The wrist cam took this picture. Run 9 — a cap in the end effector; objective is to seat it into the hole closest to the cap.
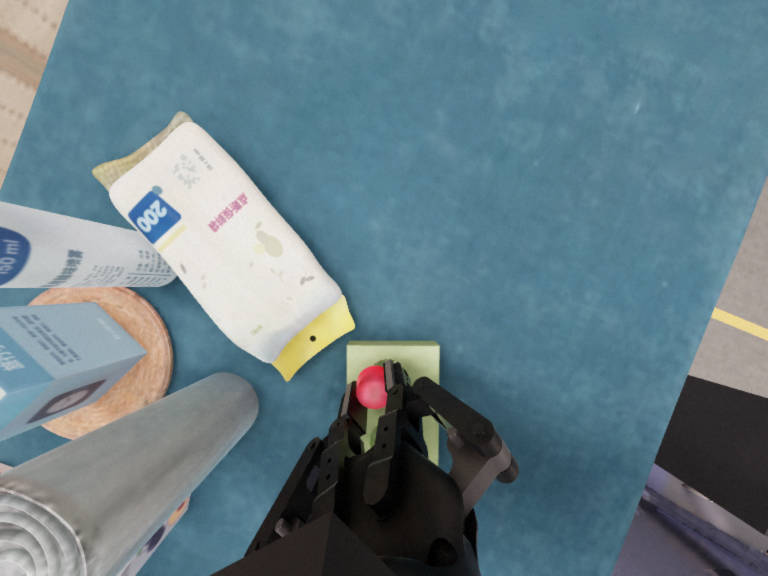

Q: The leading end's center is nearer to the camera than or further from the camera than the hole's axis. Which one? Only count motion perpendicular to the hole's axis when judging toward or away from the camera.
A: Nearer
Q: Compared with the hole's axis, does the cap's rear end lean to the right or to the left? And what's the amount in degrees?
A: 1° right
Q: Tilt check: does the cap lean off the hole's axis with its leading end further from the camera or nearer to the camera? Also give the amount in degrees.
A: 13° nearer
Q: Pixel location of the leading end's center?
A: (375, 381)
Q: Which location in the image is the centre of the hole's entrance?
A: (387, 376)
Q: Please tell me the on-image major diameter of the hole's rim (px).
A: 35
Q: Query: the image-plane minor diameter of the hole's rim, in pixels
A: 35
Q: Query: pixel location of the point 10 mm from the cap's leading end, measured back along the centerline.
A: (375, 389)
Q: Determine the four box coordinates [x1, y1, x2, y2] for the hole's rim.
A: [369, 359, 404, 394]
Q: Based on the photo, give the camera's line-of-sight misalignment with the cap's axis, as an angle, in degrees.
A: 37
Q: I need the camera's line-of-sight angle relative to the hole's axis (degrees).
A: 22
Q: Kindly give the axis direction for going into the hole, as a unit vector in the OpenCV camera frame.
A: [-0.01, -0.01, 1.00]
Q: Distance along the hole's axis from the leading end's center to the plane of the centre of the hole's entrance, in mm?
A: 17.6 mm
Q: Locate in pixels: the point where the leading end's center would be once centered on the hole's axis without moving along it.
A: (387, 385)
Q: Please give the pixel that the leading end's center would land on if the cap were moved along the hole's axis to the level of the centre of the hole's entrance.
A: (375, 373)
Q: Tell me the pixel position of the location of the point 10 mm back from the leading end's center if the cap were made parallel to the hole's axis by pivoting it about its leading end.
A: (374, 386)
